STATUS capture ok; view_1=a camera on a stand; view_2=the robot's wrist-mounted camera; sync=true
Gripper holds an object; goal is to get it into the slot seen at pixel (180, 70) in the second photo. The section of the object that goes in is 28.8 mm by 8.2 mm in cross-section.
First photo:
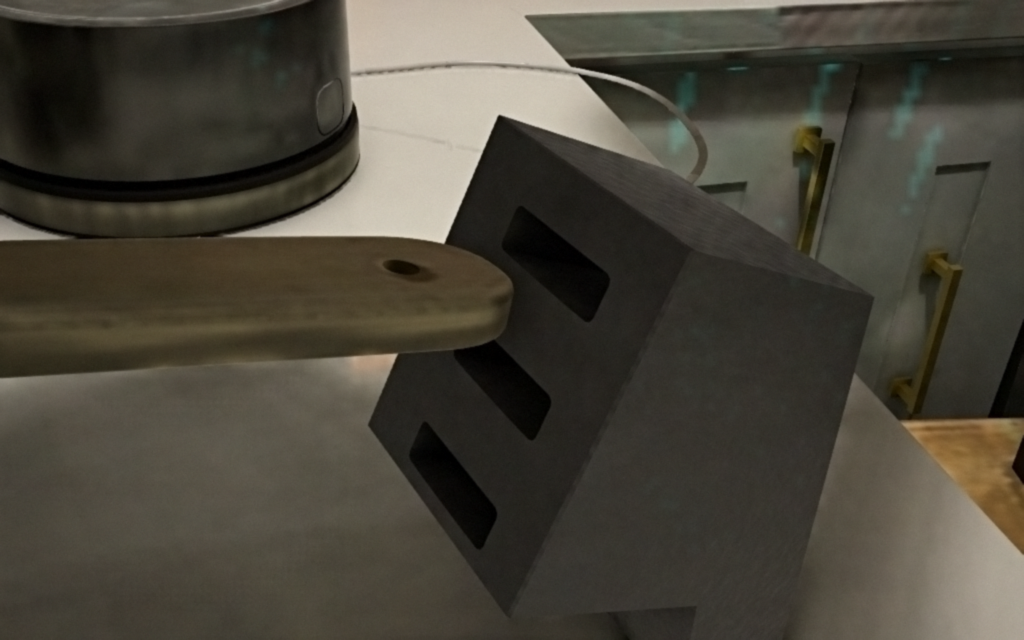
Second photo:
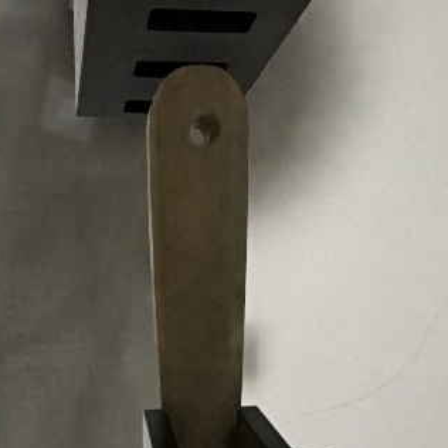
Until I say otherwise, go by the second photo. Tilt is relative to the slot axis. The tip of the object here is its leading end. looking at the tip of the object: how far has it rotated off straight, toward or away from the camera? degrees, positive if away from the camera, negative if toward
-11°
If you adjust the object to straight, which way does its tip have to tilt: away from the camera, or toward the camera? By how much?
Away from the camera, 11 degrees
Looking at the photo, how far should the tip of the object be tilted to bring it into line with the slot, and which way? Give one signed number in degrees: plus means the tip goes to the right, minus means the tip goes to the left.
-2°
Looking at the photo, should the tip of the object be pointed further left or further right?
It should be pointed further left.
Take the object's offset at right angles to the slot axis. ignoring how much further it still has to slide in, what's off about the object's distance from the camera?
it's too close
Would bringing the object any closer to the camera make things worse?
Yes
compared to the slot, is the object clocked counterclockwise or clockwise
counterclockwise
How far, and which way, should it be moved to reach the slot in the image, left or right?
5 mm left
